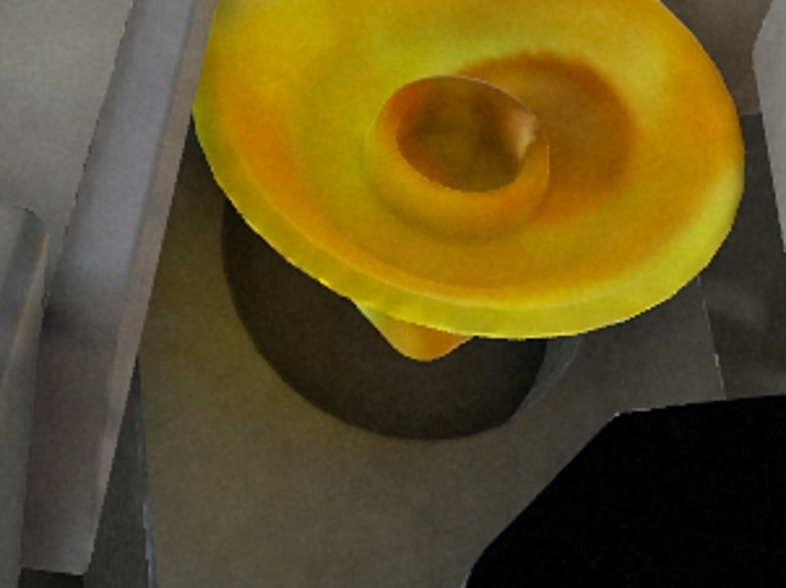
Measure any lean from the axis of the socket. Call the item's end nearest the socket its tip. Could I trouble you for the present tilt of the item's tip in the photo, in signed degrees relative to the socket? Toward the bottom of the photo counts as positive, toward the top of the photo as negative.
+18.1°
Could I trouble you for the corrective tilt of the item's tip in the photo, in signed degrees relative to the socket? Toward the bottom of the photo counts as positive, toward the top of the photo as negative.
-18.1°
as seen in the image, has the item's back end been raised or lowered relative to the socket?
it's been raised.
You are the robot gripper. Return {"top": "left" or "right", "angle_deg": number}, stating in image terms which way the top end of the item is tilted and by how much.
{"top": "left", "angle_deg": 5.2}
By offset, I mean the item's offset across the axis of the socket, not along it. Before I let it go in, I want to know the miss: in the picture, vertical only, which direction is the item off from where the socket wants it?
Down
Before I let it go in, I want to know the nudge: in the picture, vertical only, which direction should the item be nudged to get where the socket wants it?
Up
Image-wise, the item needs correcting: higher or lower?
Higher
